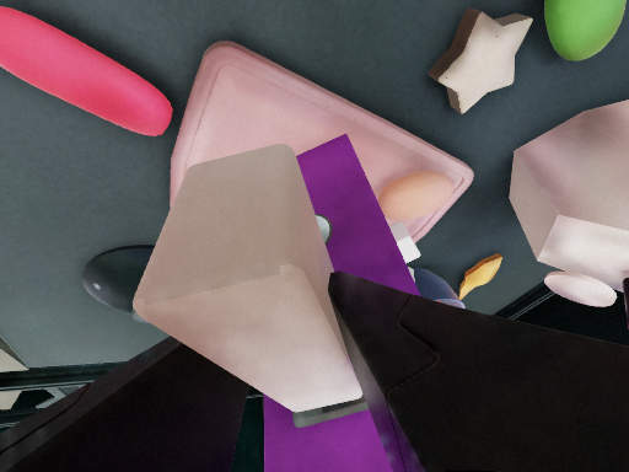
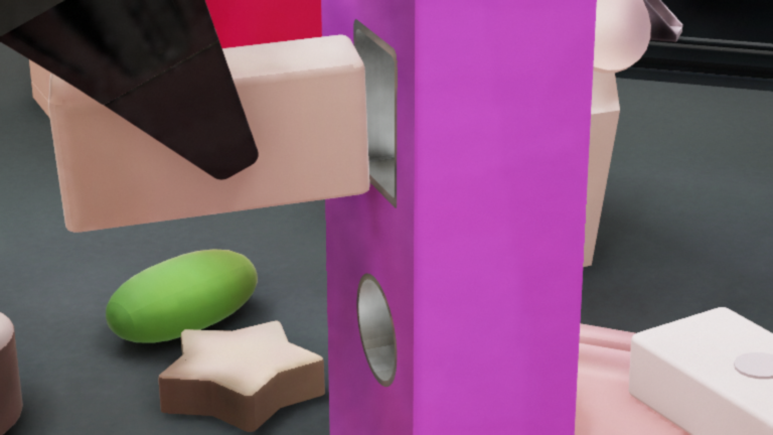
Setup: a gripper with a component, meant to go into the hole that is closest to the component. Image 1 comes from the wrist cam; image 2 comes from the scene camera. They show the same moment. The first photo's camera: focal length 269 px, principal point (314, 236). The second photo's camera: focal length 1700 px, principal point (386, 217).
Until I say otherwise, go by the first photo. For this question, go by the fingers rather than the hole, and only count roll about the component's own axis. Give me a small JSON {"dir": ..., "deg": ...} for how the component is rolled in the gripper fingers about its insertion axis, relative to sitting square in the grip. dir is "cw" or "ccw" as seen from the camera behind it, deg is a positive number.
{"dir": "cw", "deg": 3}
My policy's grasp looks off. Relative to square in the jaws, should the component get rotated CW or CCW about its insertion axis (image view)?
CCW
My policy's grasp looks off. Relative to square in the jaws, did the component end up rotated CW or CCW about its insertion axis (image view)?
CW
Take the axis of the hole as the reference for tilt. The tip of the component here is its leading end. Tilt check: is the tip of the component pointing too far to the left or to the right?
left
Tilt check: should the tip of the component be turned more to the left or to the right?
right
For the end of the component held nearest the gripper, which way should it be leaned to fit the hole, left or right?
left
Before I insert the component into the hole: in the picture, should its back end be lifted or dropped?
Dropped
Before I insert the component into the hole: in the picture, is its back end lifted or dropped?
Lifted
